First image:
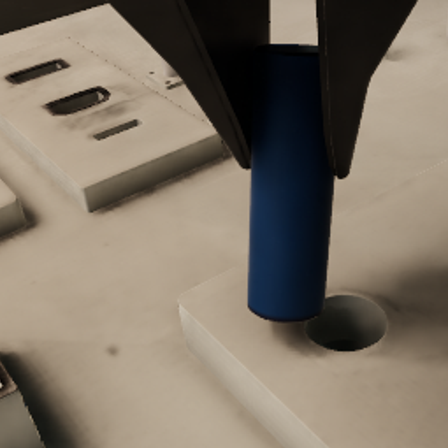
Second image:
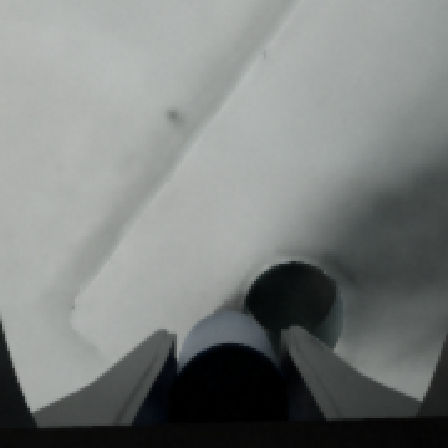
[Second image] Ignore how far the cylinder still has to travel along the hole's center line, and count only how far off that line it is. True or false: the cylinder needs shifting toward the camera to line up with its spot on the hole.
True

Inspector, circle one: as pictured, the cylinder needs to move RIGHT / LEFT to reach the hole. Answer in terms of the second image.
Right

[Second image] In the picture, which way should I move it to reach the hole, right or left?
right

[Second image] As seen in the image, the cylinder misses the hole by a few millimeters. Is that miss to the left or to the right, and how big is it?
To the left, 11.5 mm

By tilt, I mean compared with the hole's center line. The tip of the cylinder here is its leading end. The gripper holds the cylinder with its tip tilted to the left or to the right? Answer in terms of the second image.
The tip is tilted to the left.

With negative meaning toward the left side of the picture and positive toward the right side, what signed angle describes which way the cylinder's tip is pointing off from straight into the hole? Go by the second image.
-2°

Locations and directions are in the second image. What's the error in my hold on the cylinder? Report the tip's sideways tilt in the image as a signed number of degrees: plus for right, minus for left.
-2°

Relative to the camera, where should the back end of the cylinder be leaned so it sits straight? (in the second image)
Away from the camera

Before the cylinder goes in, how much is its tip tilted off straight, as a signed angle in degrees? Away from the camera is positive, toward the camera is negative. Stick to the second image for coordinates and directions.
+17°

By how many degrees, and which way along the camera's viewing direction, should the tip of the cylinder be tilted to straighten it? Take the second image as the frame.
17° toward the camera
